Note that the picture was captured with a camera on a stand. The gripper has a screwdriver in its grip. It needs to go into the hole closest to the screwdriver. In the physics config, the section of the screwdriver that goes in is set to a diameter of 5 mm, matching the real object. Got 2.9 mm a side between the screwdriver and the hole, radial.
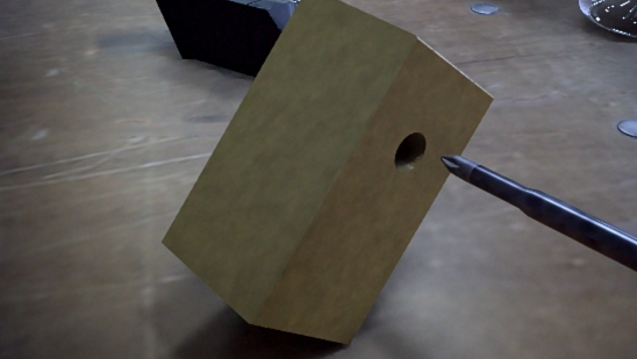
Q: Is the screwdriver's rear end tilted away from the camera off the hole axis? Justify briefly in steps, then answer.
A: If it were straight, the screwdriver would be seen about 55° from end-on
It's seen about 53° from end-on
Its rear end leans 55 - 53 = 2° towards the camera, so its leading end points away from the camera
=> No
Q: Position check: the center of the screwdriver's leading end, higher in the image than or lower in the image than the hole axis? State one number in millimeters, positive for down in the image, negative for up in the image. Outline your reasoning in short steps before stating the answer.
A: Leading end at (442, 158), hole at (410, 152)
Gap along the axis ≈ 8.8 mm
Pushed straight in, it lands at (417, 143)
Its miss has a component of 11.1 px up in the image
Scale that way ≈ 4.08 px/mm
Offset = 11.1 / 4.08 = 2.7 mm
=> -2.7
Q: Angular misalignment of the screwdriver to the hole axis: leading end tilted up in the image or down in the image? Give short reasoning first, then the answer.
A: Leading end at (442, 158)
50 mm back along its center line: (621, 246)
If it were straight, that would be at (619, 259)
The difference has a component of 11.5 px up in the image
At about 4.98 px/mm, that's 11.5 / 4.98 = 2.3 mm
Its rear end leans asin(2.3 / 50) = 3° that way, so its leading end points down in the image
=> Down
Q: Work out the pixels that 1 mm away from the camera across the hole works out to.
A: 2.4
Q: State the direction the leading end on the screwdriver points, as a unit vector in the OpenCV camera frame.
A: [-0.66, -0.36, 0.66]
